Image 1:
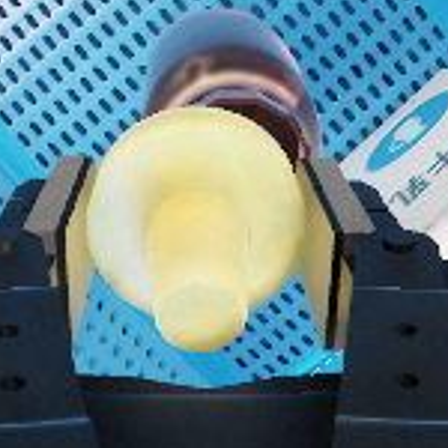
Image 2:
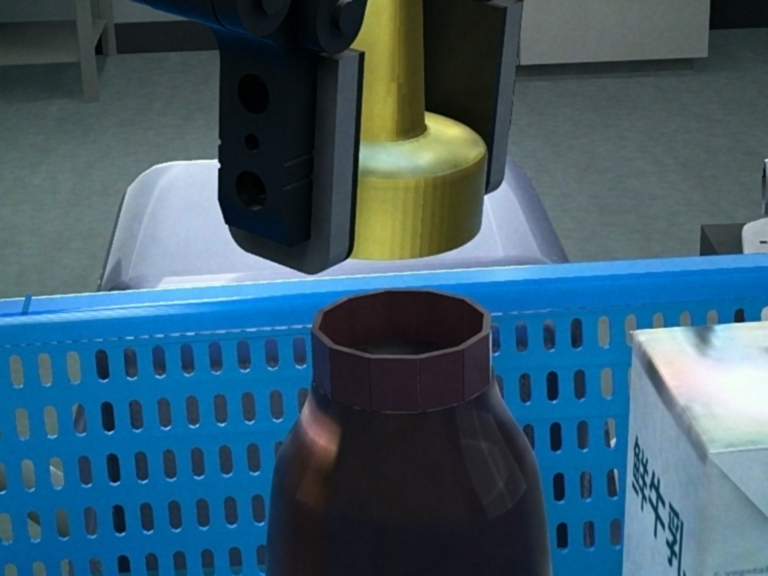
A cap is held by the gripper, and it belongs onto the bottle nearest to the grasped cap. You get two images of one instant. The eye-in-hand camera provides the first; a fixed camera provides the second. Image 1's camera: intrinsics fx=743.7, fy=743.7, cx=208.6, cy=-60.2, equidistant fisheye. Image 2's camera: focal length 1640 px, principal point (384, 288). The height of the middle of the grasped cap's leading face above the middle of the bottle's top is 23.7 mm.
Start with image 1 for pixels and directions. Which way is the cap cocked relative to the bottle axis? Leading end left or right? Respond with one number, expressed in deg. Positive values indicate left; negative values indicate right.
+1

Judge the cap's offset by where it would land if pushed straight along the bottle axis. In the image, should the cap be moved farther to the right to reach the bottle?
Yes

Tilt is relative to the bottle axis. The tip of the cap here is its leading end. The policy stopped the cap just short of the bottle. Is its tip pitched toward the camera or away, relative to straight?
Its tip is pitched toward the camera.

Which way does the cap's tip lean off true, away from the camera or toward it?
Toward
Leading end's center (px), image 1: (195, 202)
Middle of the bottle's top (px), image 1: (238, 168)
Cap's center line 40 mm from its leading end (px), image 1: (200, 304)
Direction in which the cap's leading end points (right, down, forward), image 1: [-0.03, -0.05, 1.00]
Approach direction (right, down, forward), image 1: [-0.01, 0.04, 1.00]
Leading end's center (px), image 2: (369, 217)
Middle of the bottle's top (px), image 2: (401, 321)
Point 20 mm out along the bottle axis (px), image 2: (399, 221)
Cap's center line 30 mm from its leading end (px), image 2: (378, 53)
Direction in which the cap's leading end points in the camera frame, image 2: [-0.05, 0.91, 0.40]
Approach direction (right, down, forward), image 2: [0.03, 0.93, 0.37]
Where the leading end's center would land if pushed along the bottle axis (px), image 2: (373, 339)
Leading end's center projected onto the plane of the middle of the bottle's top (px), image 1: (196, 170)

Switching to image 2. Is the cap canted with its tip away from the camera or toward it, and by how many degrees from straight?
Tip away from the camera, 2°

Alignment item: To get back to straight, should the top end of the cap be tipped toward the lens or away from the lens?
The top end should be tipped 2° away from the lens.

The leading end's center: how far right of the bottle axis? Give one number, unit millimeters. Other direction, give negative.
-5.4

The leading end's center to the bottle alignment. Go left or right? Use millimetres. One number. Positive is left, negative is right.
-5.4

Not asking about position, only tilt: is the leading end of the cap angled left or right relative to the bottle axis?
Left

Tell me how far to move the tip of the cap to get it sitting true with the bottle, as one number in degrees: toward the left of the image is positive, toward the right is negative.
-5°
